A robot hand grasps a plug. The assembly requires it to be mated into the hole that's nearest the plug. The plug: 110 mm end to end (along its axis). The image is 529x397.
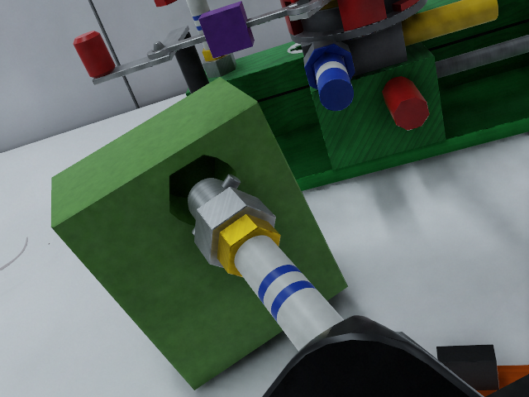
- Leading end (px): (206, 195)
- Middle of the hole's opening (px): (203, 191)
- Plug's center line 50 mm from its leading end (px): (279, 284)
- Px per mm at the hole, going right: 2.8
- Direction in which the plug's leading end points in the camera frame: [-0.49, -0.50, 0.72]
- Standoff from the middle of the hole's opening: 3 mm
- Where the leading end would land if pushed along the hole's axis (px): (204, 192)
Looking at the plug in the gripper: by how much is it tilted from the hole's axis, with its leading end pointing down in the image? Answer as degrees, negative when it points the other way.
-9
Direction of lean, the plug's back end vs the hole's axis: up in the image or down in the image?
Down
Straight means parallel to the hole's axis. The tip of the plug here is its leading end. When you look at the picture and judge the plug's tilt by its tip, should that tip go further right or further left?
The tip should go further right.
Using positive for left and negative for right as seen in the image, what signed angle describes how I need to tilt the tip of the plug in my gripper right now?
-8°
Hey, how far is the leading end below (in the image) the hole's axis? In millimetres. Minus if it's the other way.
0
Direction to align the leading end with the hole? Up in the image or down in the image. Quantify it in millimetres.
0 mm
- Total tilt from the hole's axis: 12°
